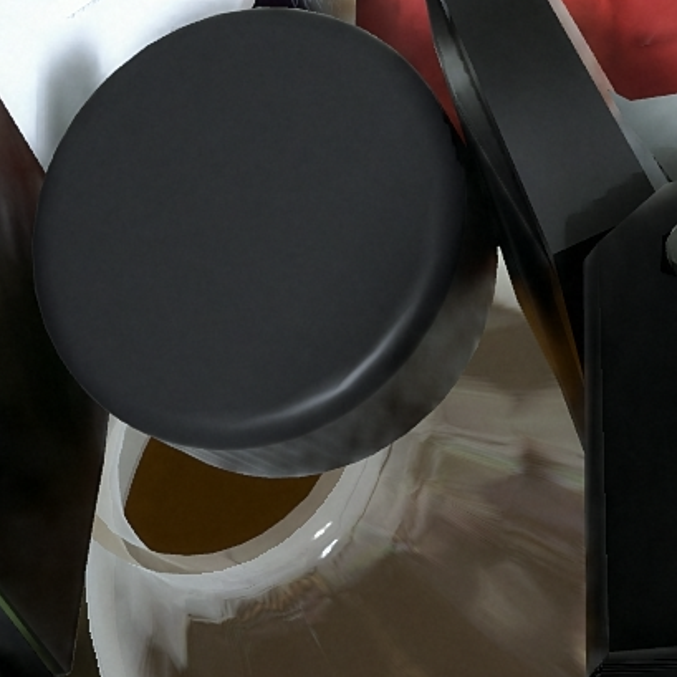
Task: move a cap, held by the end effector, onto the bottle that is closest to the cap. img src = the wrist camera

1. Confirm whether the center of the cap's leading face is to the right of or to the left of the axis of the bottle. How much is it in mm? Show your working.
Leading end at [292, 269], bottle at [200, 401]
Gap along the axis ≈ 7.7 mm
Pushed straight on, it lands at [323, 308]
Its miss has a component of 124.4 px to the right
Scale that way ≈ 12.46 px/mm
Offset = 124.4 / 12.46 = 10.0 mm
So: 10.0 mm right
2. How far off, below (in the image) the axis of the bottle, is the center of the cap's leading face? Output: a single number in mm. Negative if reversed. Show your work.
Leading end at [292, 269], bottle at [200, 401]
Gap along the axis ≈ 7.7 mm
Pushed straight on, it lands at [323, 308]
Its miss has a component of 77.8 px toward the top of the picture
Scale that way ≈ 12.24 px/mm
Offset = 77.8 / 12.24 = 6.4 mm
So: -6.4
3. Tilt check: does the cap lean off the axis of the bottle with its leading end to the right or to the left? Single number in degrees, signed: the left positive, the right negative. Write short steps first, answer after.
Leading end at [292, 269]
10 mm back along its center line: [252, 227]
If it were straight, that would be at [245, 210]
The difference has a component of 6.0 px to the right
At about 14.56 px/mm, that's 6.0 / 14.56 = 0.4 mm
Its rear end leans asin(0.4 / 10) = 2° that way, so its leading end points to the left
So: 2
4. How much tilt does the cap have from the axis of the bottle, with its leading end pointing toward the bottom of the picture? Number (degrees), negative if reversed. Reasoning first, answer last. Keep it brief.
Leading end at [292, 269]
10 mm back along its center line: [252, 227]
If it were straight, that would be at [245, 210]
The difference has a component of 17.2 px toward the bottom of the picture
At about 13.7 px/mm, that's 17.2 / 13.7 = 1.3 mm
Its rear end leans asin(1.3 / 10) = 7° that way, so its leading end points toward the top of the picture
So: -7
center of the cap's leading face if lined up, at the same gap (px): [161, 368]
